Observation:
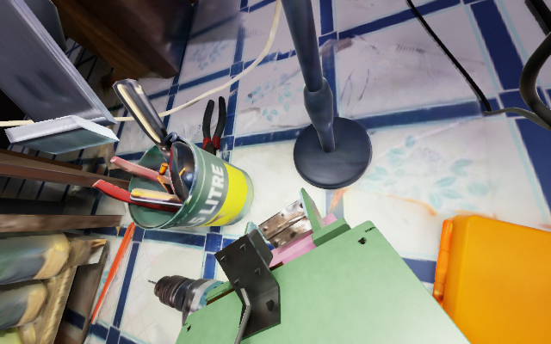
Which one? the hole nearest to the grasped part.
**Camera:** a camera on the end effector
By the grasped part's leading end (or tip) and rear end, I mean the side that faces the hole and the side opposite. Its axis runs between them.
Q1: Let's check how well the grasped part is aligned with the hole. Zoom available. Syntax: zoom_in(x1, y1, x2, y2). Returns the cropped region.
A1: zoom_in(260, 190, 360, 290)
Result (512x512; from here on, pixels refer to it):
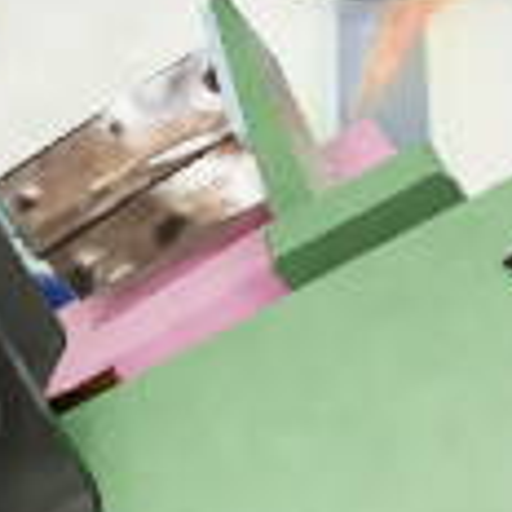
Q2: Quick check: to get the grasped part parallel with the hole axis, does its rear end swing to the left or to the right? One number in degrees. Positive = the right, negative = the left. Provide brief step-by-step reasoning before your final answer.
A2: Leading end at [197, 236]
30 mm back along its center line: [126, 139]
If it were straight, that would be at [124, 142]
The difference has a component of 3.0 px to the right
At about 4.24 px/mm, that's 3.0 / 4.24 = 0.7 mm
Its rear end leans asin(0.7 / 30) = 1° that way, so its leading end points to the left
Final answer: -1
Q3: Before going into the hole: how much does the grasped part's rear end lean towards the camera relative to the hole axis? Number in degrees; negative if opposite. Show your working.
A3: If it were straight, the grasped part would be seen about 62° from end-on
It's seen about 63° from end-on
Its rear end leans 63 - 62 = 1° further from the camera, so its leading end points nearer to the camera
Final answer: -1
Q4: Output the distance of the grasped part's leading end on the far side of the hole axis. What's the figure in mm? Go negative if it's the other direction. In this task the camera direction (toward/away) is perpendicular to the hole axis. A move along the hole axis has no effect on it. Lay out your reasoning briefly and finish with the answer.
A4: Leading end at [197, 236], hole at [210, 252]
Gap along the axis ≈ 9.5 mm
Pushed straight in, it lands at [219, 266]
Its miss has a component of 16.7 px nearer to the camera
Scale that way ≈ 2.18 px/mm
Offset = 16.7 / 2.18 = 7.7 mm
Final answer: -7.7
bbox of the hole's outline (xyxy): [91, 176, 337, 326]
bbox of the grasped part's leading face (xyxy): [80, 168, 324, 299]
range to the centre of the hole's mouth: 23.5 cm
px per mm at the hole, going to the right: 4.0
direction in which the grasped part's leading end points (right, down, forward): [0.58, 0.81, 0.09]
